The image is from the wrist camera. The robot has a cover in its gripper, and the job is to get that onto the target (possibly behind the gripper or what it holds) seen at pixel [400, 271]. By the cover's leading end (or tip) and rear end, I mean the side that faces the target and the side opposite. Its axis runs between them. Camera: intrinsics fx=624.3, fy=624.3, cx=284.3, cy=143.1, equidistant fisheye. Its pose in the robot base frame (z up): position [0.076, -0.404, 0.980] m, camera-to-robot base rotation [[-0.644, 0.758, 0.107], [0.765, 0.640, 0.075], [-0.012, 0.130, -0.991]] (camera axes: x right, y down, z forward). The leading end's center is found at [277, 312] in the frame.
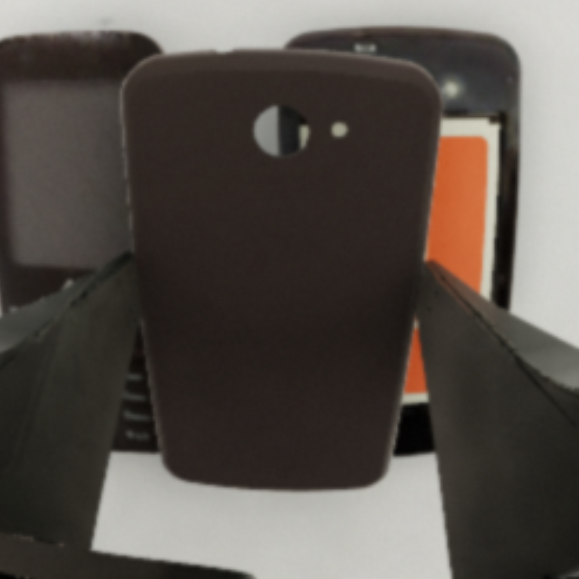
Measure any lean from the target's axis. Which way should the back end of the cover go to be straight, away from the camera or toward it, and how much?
Toward the camera, 12 degrees.
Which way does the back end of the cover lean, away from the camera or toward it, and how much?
Away from the camera, 12 degrees.
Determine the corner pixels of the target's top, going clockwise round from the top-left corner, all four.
[299, 115], [501, 113], [481, 399], [302, 409]
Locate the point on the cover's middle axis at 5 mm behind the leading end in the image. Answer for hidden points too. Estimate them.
[276, 324]
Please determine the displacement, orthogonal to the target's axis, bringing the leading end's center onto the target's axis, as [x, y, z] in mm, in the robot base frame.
[-25.2, 23.0, 0.0]
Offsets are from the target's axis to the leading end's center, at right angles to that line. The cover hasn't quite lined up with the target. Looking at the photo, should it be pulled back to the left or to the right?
It should be pulled back to the right.
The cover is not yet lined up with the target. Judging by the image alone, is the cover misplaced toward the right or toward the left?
Toward the left
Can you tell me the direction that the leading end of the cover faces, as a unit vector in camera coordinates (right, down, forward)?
[0.03, -0.35, 0.94]
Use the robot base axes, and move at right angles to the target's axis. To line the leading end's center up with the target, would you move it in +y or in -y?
+y
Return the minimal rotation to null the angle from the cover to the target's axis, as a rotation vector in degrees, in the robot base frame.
[8, -10, 0]
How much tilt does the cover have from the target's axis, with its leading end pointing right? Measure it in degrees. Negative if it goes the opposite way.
4
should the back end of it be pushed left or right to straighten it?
right
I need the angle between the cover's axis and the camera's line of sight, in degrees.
36 degrees
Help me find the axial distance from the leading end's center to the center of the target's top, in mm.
18 mm
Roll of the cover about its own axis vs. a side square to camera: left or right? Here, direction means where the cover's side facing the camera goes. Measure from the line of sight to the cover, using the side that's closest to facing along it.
left
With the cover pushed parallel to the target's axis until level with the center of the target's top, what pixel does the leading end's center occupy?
[278, 287]
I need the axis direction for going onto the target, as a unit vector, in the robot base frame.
[0.00, 0.00, -1.00]
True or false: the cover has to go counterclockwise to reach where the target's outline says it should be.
True.
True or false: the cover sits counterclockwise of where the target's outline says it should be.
False.
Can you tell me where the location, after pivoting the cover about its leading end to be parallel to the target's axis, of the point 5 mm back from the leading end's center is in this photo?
[277, 320]
